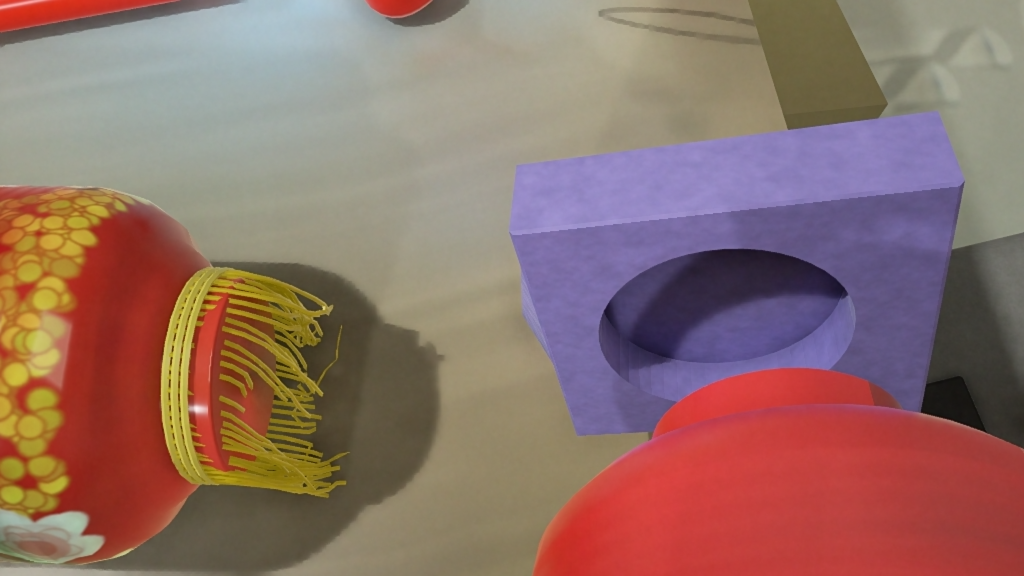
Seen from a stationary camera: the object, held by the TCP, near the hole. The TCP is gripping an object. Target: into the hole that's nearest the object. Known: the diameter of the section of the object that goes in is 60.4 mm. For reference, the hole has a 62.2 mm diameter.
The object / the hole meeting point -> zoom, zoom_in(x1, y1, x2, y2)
zoom_in(484, 36, 1024, 576)
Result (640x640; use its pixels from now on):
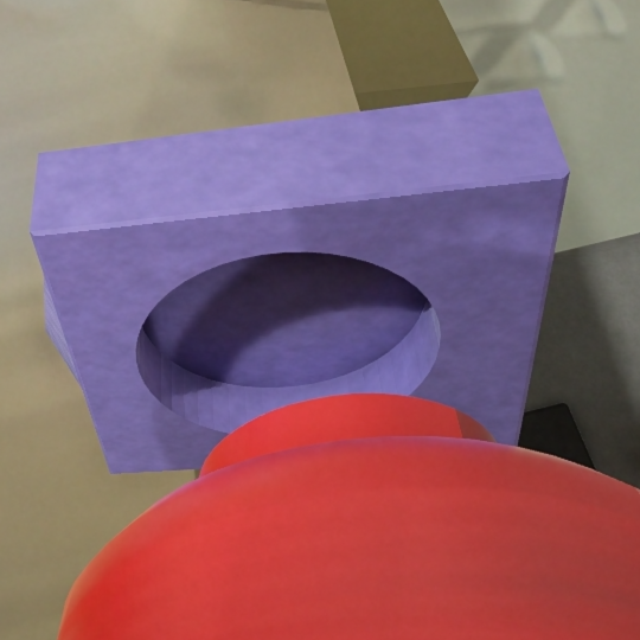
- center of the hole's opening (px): x=284, y=355
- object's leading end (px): x=346, y=480
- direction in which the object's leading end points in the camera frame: [0.06, -0.72, 0.69]
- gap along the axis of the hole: 29.4 mm
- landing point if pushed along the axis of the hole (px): x=329, y=359
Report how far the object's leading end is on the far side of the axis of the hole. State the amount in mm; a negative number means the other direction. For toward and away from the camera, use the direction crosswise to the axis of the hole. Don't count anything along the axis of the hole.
3.1
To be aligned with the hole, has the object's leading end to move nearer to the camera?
yes
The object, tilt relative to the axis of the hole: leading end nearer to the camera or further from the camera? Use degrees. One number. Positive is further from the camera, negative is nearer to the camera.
2.1
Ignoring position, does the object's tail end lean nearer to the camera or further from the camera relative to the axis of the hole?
nearer
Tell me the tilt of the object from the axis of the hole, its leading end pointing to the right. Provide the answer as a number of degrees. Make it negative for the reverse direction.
-1.6
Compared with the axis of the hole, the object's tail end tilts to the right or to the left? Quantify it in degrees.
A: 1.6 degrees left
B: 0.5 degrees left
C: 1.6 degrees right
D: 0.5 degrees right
C
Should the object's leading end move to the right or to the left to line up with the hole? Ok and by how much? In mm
left, 9.0 mm
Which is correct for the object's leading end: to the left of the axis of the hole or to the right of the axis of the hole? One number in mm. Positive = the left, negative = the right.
-9.0
